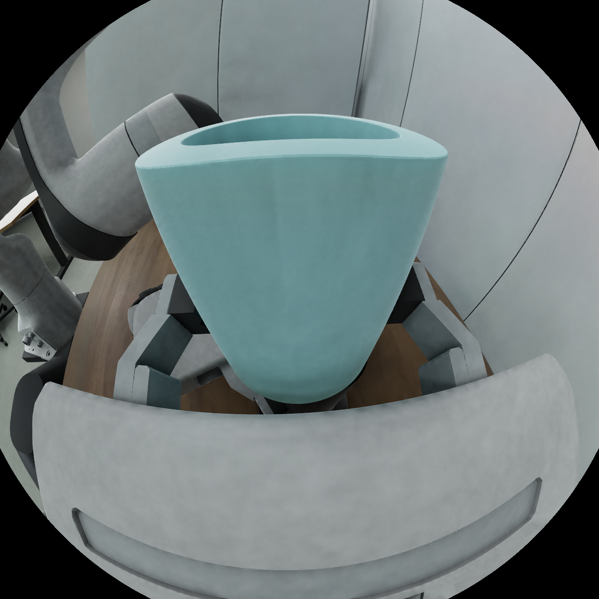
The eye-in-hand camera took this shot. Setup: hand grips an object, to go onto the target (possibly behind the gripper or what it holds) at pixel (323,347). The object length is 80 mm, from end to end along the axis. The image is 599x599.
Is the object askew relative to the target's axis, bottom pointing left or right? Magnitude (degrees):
Right, 5 degrees
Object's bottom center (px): (297,332)
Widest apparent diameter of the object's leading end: 144 px
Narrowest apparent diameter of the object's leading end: 123 px
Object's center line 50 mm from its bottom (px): (294,233)
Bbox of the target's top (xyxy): [275, 309, 368, 392]
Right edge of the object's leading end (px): (369,345)
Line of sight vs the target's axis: 30 degrees
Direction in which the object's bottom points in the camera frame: [0.01, 0.65, 0.76]
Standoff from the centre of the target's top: 8.9 mm
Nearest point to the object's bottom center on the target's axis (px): (326,337)
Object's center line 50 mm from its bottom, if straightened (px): (311,234)
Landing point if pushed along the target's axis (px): (296,342)
